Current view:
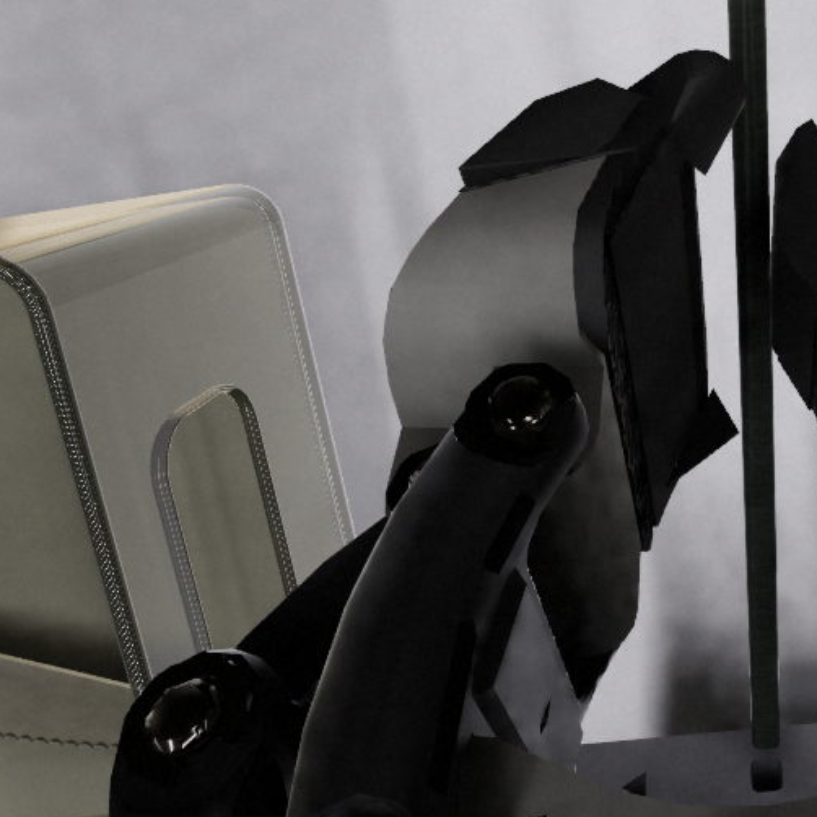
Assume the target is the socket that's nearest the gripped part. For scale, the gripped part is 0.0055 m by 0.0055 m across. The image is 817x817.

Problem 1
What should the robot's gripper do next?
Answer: Swing the gripped part's back end 4.4° to the near side, pivoting on its leading end. Turn it 3.0° counterclockwise, as seen from its back end. Shift the gripped part 6.4 mm to the near side. Then slide it straight in.
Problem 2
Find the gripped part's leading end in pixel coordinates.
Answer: [765, 738]
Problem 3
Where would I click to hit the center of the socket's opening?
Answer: [766, 774]
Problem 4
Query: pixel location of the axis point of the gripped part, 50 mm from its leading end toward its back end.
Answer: [761, 561]
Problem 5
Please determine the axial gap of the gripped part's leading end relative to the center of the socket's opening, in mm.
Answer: 0.6 mm
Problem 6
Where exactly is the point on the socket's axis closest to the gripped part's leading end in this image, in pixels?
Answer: [766, 773]
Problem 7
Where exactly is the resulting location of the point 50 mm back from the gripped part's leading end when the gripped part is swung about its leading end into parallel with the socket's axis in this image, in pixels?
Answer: [759, 580]
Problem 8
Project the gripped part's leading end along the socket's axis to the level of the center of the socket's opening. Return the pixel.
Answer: [765, 740]
